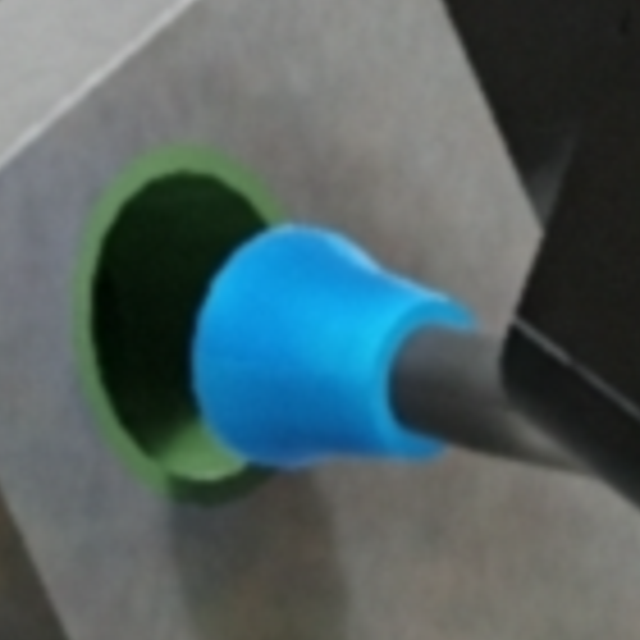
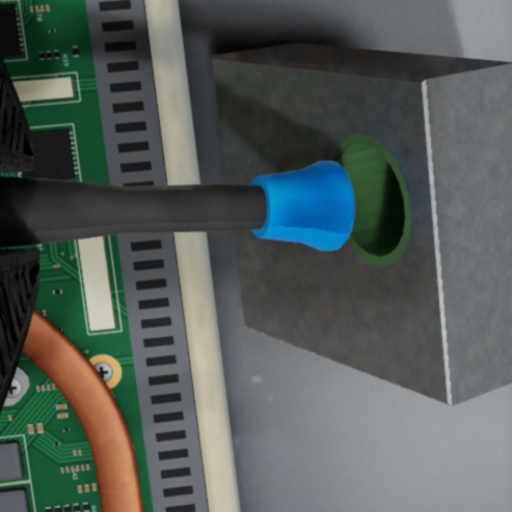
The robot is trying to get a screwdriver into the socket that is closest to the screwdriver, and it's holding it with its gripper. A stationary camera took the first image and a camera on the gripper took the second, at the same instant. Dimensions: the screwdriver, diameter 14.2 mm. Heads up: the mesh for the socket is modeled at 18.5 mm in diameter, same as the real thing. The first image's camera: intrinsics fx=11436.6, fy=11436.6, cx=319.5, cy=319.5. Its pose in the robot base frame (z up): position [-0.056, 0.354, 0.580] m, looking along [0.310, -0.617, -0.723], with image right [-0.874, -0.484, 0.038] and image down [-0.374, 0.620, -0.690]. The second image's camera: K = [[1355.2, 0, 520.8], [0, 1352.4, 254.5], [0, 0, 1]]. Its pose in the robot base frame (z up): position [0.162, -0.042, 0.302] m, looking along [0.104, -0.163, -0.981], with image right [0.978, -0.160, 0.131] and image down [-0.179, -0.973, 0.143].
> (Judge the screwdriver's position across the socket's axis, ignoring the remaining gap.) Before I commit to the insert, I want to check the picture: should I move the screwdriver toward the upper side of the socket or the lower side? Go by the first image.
Move it toward the upper side in the picture.
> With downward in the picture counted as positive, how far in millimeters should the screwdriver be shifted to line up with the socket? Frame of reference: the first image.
-1 mm
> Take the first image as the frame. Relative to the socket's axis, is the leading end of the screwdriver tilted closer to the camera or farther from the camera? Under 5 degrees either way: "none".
none
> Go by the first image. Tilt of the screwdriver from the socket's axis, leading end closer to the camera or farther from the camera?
farther
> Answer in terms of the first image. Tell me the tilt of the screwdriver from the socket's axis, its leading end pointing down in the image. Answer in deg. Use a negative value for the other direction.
-13
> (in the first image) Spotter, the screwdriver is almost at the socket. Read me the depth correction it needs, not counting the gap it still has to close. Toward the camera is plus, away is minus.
+1 mm
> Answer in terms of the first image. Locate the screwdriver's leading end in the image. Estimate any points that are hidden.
[267, 341]
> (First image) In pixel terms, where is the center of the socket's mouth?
[195, 325]
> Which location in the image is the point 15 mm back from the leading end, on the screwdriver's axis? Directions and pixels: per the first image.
[445, 383]
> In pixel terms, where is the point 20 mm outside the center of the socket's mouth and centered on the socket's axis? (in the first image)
[446, 299]
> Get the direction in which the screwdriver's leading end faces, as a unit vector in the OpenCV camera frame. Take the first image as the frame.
[-0.70, -0.16, 0.69]
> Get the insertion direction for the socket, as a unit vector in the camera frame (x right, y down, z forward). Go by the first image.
[-0.75, 0.08, 0.66]
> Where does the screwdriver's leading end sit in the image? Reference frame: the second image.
[338, 205]
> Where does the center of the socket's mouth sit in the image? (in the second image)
[369, 200]
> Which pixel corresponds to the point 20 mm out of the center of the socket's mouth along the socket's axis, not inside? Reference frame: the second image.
[263, 226]
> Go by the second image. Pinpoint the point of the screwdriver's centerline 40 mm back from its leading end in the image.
[84, 210]
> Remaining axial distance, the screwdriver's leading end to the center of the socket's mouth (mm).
5 mm
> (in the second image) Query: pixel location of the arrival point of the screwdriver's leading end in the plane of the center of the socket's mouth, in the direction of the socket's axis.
[363, 199]
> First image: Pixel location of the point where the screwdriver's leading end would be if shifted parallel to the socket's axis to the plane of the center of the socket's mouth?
[206, 348]
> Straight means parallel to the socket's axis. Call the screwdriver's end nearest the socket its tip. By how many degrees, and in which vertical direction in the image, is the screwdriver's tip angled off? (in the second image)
12° down
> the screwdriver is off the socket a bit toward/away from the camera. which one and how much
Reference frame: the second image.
away, 2 mm
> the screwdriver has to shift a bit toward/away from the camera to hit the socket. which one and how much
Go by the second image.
toward, 2 mm
